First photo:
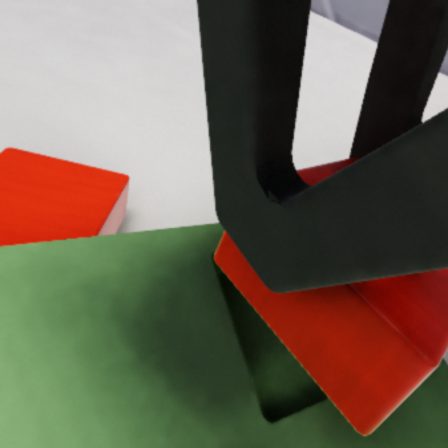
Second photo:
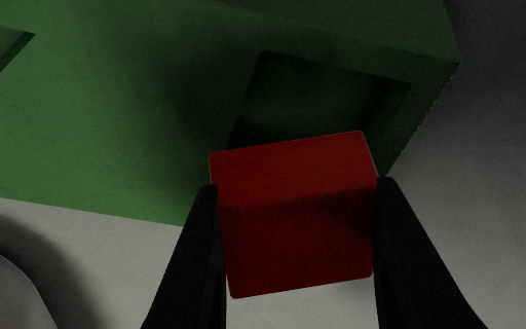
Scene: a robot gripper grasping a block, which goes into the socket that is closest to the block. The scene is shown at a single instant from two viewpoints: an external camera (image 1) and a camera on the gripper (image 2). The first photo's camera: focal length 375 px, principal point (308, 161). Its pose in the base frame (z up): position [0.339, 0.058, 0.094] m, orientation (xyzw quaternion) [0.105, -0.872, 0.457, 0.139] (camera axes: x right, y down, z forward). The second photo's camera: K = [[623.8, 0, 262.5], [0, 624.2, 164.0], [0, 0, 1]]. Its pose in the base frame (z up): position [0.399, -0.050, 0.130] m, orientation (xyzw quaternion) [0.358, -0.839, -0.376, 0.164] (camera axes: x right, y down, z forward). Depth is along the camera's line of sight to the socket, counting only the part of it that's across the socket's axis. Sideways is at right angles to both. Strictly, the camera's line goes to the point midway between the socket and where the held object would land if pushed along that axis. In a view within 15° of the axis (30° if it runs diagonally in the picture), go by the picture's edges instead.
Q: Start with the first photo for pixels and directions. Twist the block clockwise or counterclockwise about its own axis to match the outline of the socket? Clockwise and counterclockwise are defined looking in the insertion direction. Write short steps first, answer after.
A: Across its leading end, its midline runs from (276, 230) to (413, 369)
Matched to the socket, that would run from (297, 226) to (394, 384)
So it's rolled about 20° counterclockwise
=> Clockwise

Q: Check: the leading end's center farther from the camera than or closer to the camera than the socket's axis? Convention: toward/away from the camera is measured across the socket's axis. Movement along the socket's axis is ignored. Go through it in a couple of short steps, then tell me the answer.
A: The first photo: leading end at (337, 292), socket at (310, 304)
The second photo: leading end at (288, 190), socket at (312, 123)
Let g be the gap along the axis, d the offset away from the first photo's camera, and s the offset to the right in the first photo
s ≈ 3.0 mm
In the first photo it looks 4.1 mm out along the axis: 0.63 g + 0.78 d - 0.02 s = 4.1
In the second photo it looks 14.1 mm out along the axis: 0.71 g - 0.14 d + 0.7 s = 14.1
Solving: g = 15.5 mm, d = -7.2 mm
=> Closer

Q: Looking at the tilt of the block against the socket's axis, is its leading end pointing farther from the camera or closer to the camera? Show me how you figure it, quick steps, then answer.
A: If it were straight, the block would be seen about 42° from end-on
It's seen about 50° from end-on
Its back end leans 50 - 42 = 8° farther from the camera, so its leading end points closer to the camera
=> Closer
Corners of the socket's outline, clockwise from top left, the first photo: (209, 251), (336, 232), (416, 359), (266, 425)
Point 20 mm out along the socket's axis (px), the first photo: (348, 242)
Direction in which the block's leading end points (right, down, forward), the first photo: [-0.41, 0.80, 0.43]
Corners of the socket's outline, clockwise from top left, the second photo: (261, 48), (414, 83), (353, 182), (222, 158)
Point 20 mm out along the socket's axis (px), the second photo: (318, 191)
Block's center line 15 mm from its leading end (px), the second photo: (300, 246)
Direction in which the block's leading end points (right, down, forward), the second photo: [-0.15, -0.72, 0.68]
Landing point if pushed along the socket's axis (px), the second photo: (285, 138)
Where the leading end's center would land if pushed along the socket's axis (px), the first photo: (306, 339)

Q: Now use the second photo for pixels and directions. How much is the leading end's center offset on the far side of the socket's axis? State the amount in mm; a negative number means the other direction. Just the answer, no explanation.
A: +4.6

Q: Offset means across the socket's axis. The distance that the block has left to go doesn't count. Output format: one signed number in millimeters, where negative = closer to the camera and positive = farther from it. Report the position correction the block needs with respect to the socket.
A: -4.6

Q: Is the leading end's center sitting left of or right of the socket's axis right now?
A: Left

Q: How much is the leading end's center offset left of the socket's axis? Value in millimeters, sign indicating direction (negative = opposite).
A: +6.4
